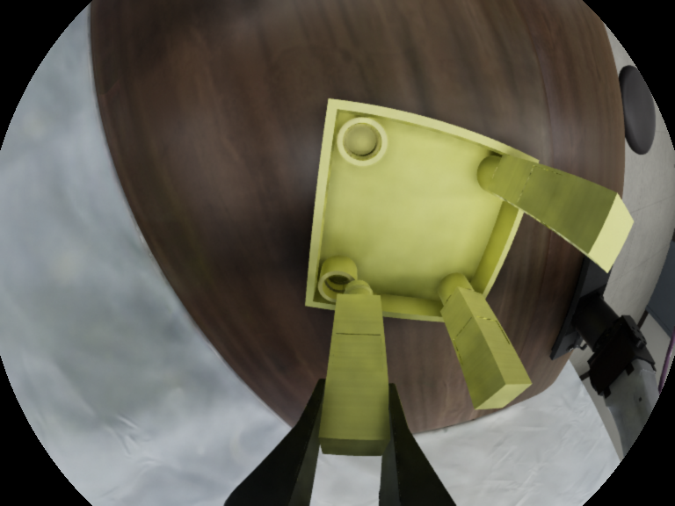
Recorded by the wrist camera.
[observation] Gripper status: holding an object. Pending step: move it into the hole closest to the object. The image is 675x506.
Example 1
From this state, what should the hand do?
Shift the object 16.4 mm left and 1.1 mm towards the camera. Then guide it straight in.
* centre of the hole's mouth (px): (337, 287)
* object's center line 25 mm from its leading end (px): (357, 310)
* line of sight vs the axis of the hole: 36 degrees
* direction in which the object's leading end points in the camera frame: [0.08, -0.47, 0.88]
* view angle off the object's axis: 37 degrees
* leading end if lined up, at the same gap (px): (337, 288)
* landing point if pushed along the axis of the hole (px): (357, 289)
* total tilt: 1 degree
